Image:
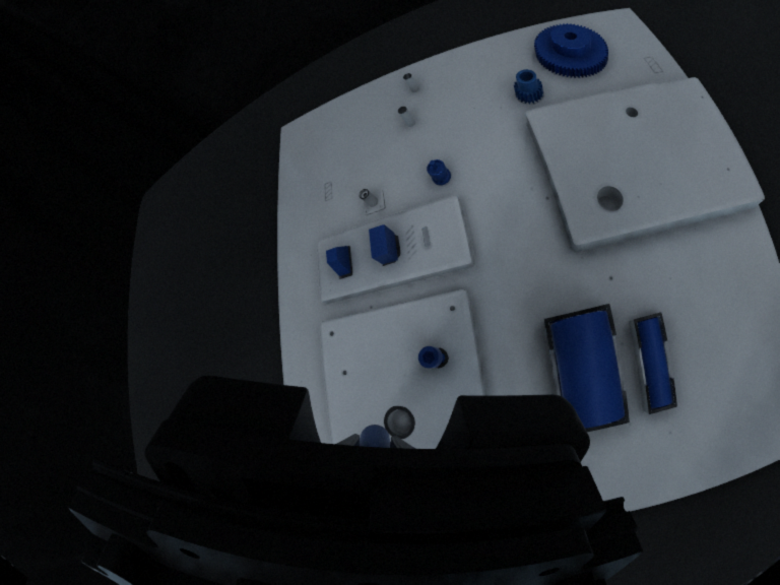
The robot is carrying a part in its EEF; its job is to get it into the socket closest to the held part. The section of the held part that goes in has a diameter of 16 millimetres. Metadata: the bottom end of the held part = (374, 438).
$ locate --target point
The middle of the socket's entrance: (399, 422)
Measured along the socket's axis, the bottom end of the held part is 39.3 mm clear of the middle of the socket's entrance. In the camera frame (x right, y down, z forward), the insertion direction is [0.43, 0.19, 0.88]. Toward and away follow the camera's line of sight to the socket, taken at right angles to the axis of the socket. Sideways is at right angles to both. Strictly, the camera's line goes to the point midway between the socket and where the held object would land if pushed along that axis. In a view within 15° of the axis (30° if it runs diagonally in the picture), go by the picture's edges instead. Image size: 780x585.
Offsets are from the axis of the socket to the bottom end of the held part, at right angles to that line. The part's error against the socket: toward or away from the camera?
Toward
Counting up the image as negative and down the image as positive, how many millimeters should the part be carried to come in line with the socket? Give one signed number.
-4 mm
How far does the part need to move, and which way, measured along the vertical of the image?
4 mm toward the top
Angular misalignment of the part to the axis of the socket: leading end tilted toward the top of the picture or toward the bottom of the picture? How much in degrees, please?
up, 16 degrees
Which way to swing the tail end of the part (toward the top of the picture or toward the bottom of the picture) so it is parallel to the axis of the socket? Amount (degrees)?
up, 16 degrees
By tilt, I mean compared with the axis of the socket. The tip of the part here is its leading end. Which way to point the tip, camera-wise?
Toward the camera.
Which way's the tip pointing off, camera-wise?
Away from the camera.
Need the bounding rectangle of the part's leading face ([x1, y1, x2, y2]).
[360, 424, 389, 451]
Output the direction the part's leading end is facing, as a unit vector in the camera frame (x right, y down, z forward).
[-0.04, 0.11, 0.99]
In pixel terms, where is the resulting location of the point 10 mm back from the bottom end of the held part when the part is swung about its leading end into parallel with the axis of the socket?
(365, 441)
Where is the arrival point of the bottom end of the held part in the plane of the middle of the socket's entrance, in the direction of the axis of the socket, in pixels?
(403, 427)
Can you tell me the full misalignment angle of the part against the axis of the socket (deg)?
28 degrees
